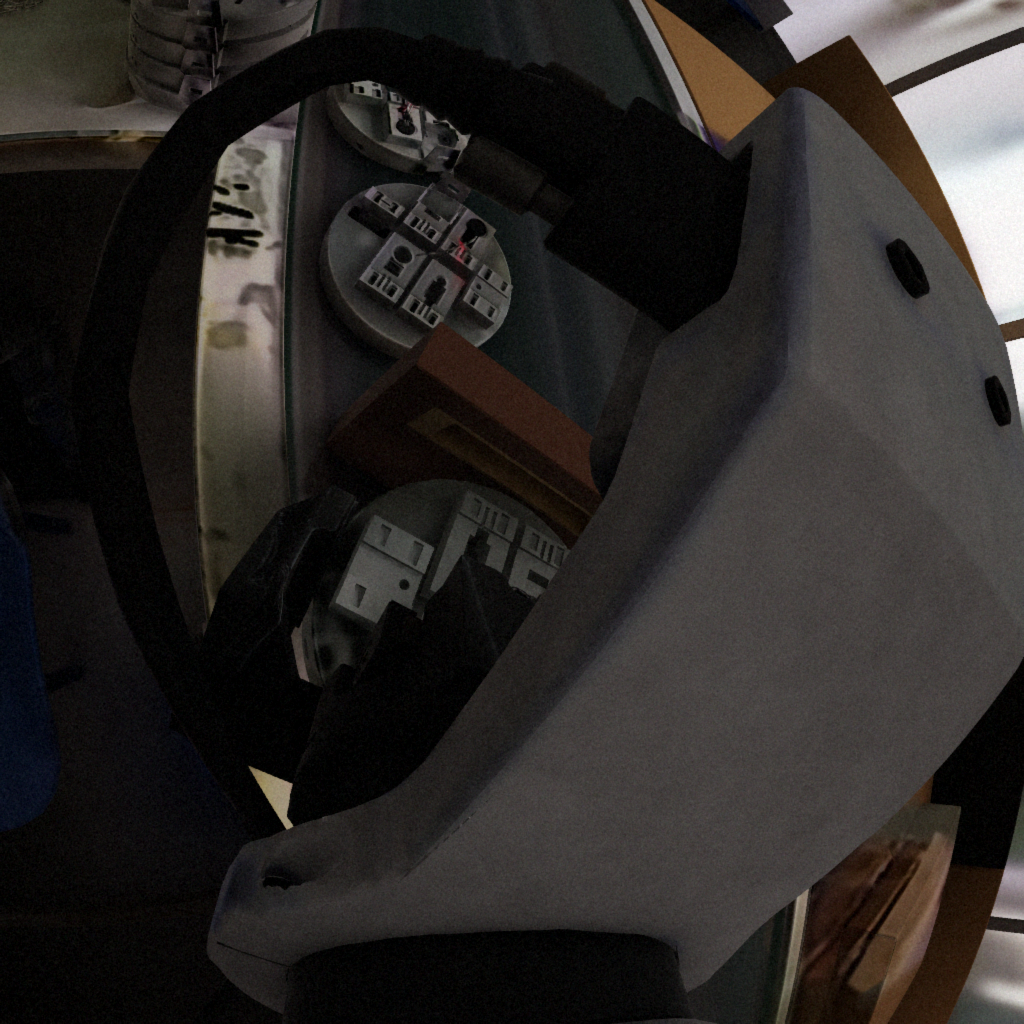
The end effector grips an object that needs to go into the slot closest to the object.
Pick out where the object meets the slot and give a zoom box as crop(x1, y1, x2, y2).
crop(330, 360, 620, 650)
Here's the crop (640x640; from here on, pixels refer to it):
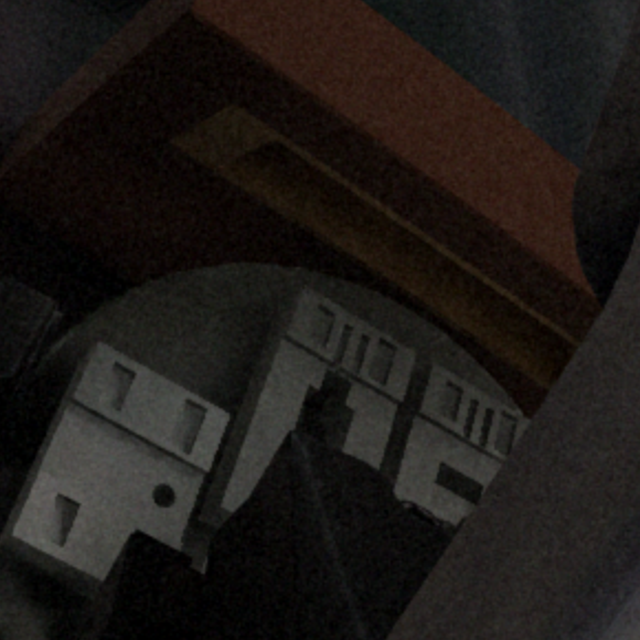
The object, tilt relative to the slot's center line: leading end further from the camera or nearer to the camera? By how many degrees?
Further, 14°
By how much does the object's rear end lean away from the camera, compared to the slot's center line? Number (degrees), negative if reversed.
-14
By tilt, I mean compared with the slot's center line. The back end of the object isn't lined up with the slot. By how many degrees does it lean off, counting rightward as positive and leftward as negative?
+4°
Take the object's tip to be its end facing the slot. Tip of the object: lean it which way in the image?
Right
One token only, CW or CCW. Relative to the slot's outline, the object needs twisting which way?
CW
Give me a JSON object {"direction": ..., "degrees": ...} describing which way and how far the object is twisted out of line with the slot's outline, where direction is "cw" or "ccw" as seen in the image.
{"direction": "ccw", "degrees": 7}
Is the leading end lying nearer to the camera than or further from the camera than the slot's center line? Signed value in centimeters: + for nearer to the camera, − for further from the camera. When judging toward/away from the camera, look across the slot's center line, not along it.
-1.48
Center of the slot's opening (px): [427, 274]
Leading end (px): [393, 325]
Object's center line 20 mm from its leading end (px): [363, 422]
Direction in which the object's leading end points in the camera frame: [0.24, -0.79, 0.57]
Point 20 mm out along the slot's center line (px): [383, 386]
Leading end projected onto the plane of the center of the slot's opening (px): [402, 303]
